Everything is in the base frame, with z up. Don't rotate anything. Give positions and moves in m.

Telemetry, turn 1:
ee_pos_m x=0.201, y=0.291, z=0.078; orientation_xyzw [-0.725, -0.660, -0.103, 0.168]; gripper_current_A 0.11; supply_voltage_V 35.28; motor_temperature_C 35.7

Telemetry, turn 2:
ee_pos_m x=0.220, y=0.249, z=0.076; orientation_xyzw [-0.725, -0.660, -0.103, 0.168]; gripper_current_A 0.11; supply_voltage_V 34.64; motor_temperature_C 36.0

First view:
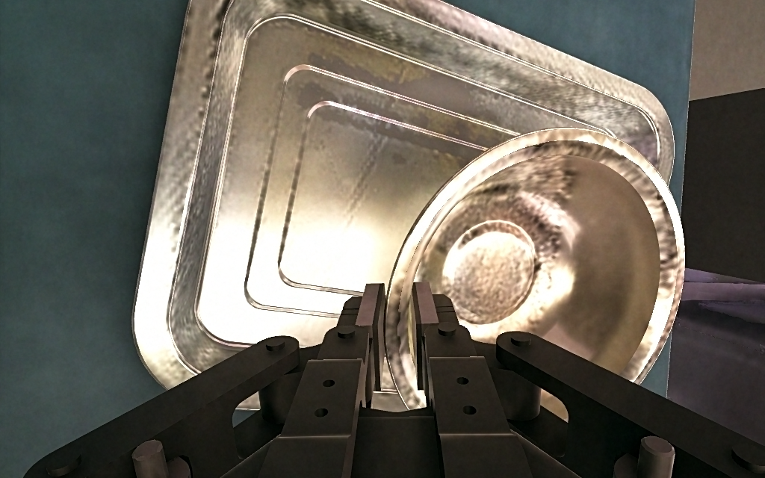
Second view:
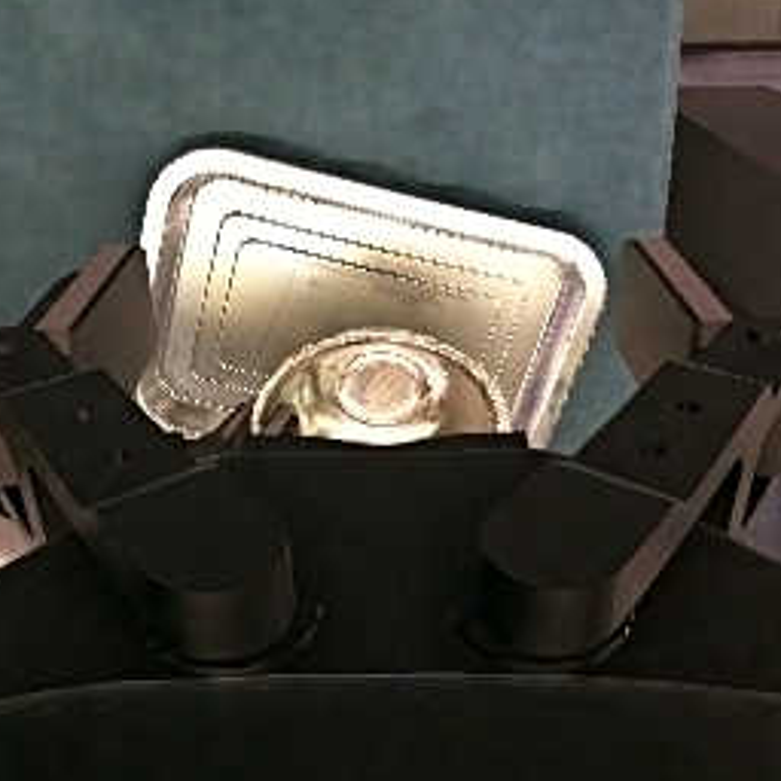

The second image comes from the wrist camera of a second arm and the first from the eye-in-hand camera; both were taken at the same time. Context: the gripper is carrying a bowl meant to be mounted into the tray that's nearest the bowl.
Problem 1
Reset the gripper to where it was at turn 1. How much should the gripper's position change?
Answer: x=-0.019, y=0.042, z=0.002
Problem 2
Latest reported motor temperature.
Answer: 36.0 C
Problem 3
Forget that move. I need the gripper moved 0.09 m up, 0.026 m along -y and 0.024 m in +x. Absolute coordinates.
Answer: x=0.244, y=0.223, z=0.166
